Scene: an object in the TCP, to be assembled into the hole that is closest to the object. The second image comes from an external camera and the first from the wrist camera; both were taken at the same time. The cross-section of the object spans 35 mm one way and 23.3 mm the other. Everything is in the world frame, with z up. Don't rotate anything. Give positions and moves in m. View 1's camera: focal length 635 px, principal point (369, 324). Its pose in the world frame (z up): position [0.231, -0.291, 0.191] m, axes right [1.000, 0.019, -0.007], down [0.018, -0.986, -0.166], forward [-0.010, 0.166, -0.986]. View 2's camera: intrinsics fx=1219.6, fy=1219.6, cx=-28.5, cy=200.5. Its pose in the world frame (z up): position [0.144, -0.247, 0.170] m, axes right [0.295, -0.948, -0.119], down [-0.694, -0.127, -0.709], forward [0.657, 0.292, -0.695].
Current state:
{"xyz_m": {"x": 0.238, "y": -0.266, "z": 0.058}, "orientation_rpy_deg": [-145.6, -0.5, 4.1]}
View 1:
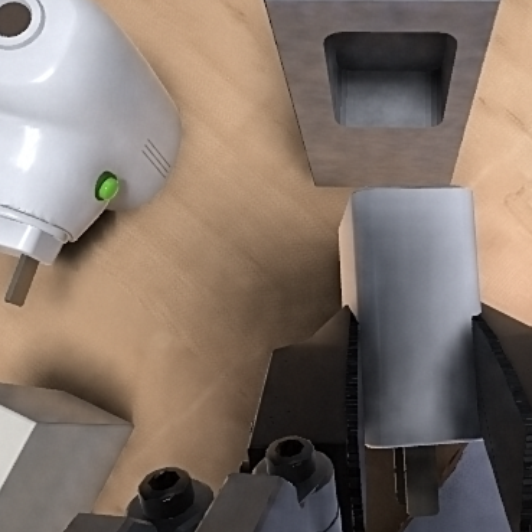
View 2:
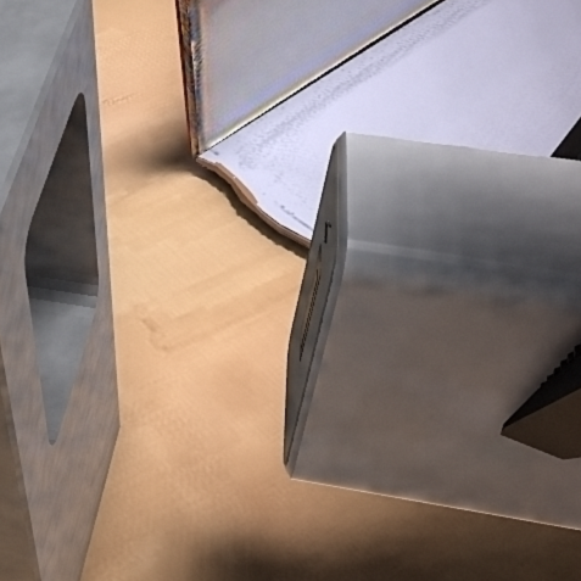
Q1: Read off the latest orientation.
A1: [-145.6, -0.5, 4.1]
